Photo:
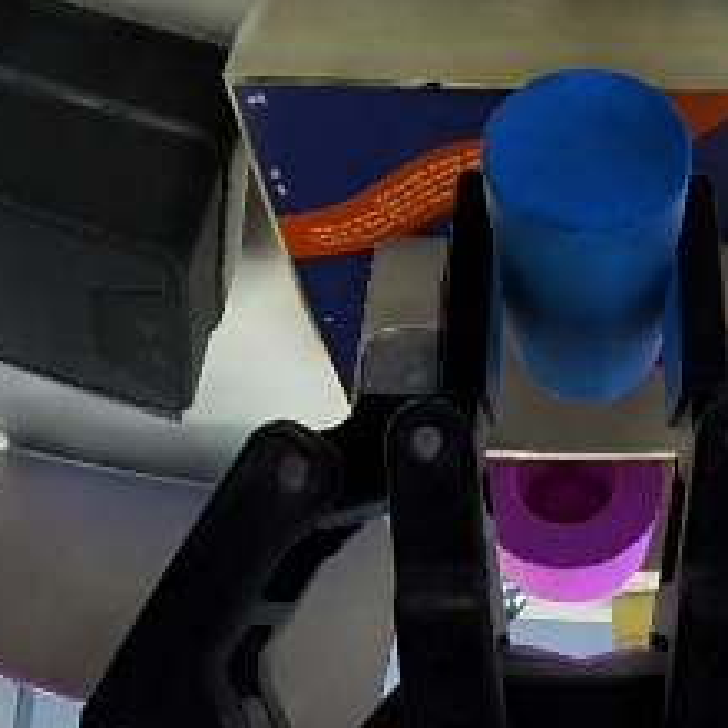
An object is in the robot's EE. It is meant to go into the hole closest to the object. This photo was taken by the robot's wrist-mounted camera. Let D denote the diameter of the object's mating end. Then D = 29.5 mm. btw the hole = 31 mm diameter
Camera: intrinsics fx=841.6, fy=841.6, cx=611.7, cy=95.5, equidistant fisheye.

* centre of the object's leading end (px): [587, 332]
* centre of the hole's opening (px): [565, 476]
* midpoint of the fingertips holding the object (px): [584, 192]
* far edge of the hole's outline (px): [565, 430]
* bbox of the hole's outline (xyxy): [514, 430, 616, 524]
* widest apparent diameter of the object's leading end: 150 px
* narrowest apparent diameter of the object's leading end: 134 px
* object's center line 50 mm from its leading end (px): [585, 184]
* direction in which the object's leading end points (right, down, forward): [-0.02, 0.66, 0.75]
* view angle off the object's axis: 26°
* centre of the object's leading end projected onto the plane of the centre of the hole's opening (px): [585, 491]
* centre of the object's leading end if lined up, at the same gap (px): [557, 311]
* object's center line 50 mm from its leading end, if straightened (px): [589, 170]
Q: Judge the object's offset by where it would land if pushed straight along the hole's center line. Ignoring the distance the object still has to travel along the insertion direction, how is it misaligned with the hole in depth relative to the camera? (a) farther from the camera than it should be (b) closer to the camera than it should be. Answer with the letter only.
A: b
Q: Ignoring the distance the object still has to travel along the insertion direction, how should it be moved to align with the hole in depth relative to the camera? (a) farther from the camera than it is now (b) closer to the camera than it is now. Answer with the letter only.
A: a
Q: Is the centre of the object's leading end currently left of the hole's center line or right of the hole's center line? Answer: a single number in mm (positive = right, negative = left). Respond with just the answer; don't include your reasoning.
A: 5.7
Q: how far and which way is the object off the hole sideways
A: 5.7 mm right
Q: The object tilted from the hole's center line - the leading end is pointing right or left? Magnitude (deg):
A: right, 1°
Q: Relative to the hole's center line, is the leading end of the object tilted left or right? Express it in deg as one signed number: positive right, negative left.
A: 1
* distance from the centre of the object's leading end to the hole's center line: 7.5 mm
